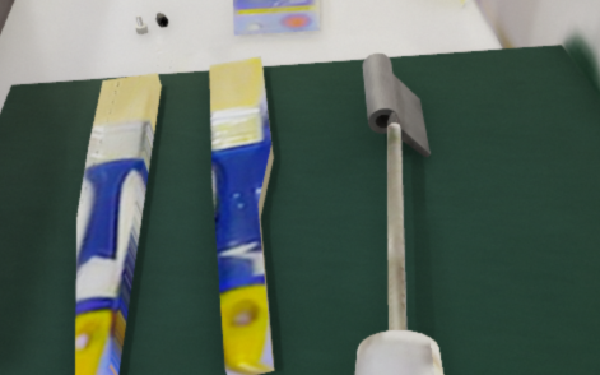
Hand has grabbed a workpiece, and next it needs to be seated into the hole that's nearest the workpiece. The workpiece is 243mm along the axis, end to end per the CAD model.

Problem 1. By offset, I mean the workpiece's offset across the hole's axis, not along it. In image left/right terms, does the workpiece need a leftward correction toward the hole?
Yes
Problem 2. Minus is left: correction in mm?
-5 mm
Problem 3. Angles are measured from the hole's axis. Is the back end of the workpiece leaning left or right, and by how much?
Left, 4°
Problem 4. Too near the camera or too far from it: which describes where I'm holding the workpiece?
Too near the camera.
